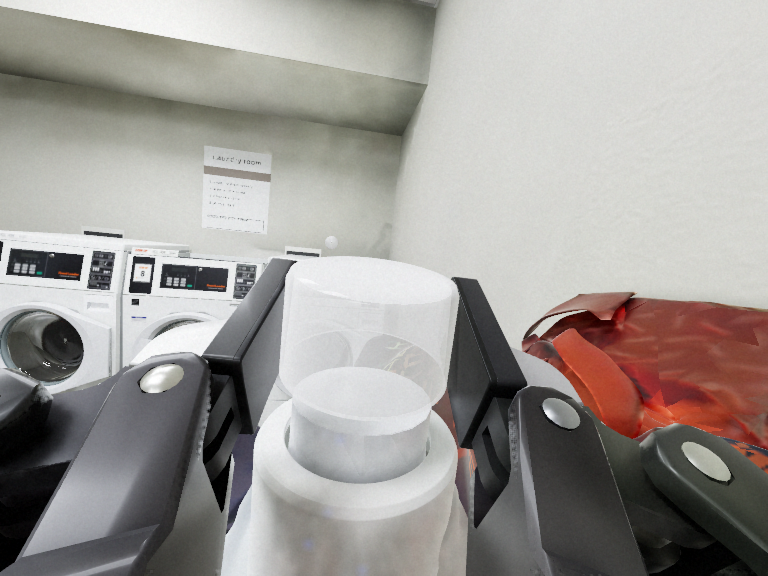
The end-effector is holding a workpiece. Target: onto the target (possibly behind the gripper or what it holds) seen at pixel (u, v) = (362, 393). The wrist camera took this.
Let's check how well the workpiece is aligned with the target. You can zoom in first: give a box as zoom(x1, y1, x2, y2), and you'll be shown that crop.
zoom(180, 260, 470, 550)
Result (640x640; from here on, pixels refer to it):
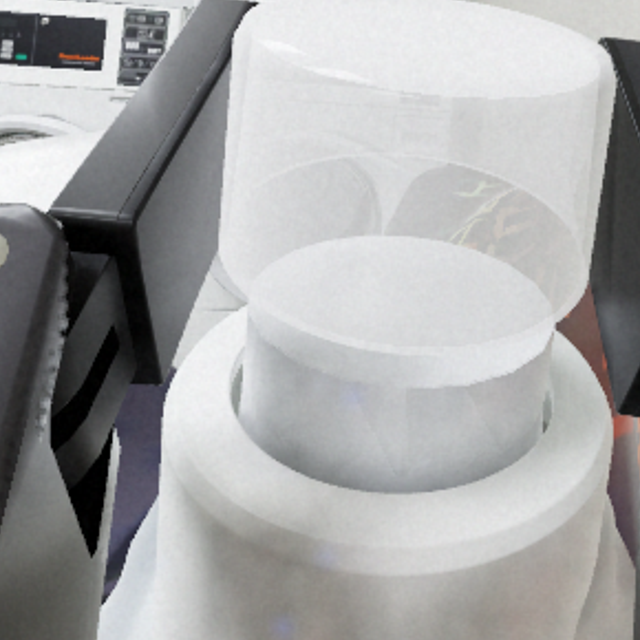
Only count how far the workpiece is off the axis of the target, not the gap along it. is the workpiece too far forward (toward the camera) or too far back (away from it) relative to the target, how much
too far forward, 3.1 mm
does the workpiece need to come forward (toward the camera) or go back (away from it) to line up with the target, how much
back, 3.1 mm
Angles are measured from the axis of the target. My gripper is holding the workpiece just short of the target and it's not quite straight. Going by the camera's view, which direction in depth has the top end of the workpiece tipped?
Toward the camera
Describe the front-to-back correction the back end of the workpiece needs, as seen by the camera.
Leaning away from the camera
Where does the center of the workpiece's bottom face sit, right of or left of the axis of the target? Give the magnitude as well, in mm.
0.1 mm left
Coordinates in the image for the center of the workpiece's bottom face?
(409, 229)
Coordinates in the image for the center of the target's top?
(403, 294)
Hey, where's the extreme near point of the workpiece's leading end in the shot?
(396, 355)
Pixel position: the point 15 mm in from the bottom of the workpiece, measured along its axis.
(421, 119)
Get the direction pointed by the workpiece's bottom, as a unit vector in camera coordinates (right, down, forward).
[-0.12, 0.96, 0.26]
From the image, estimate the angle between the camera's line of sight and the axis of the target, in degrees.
63
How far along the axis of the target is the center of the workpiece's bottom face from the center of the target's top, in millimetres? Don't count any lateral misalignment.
10.4 mm
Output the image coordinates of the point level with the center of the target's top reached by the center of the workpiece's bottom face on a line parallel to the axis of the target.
(401, 306)
